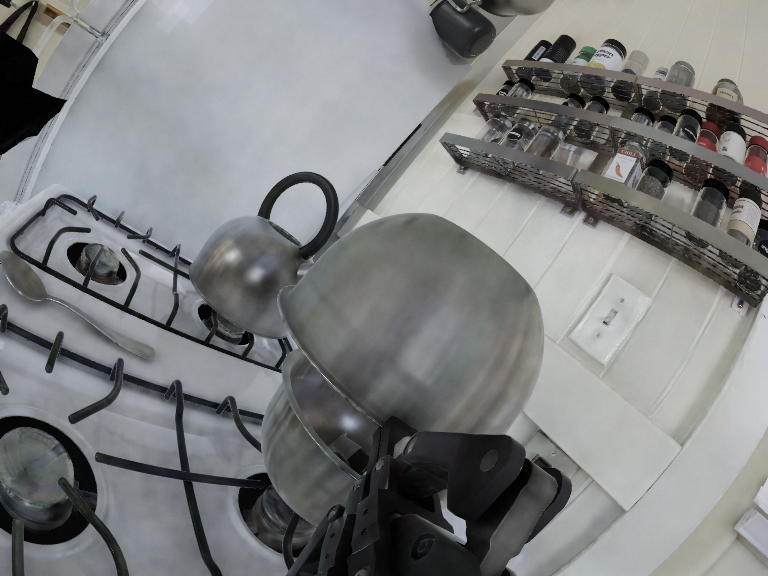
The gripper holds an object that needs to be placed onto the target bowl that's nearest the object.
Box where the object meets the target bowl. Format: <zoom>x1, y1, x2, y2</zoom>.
<zoom>180, 120, 630, 570</zoom>
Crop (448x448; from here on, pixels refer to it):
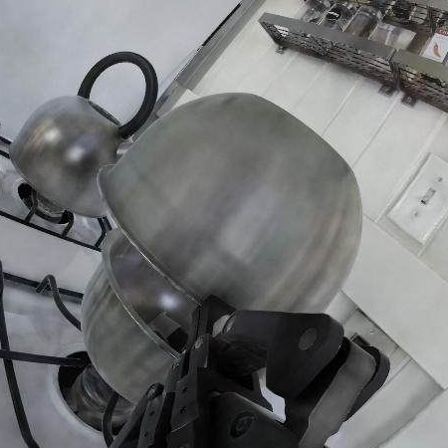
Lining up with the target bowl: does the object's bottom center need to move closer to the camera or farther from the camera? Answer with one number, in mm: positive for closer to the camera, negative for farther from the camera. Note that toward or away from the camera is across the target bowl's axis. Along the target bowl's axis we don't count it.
11.6
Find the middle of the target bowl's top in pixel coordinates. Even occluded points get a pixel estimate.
(198, 298)
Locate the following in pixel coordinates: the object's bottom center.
(211, 248)
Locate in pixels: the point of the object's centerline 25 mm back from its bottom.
(230, 225)
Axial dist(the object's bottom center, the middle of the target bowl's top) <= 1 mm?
No
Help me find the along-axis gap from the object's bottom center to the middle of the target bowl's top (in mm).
35.8
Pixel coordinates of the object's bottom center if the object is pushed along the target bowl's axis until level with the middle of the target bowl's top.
(184, 279)
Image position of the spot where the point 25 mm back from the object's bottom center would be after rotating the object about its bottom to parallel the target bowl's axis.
(230, 225)
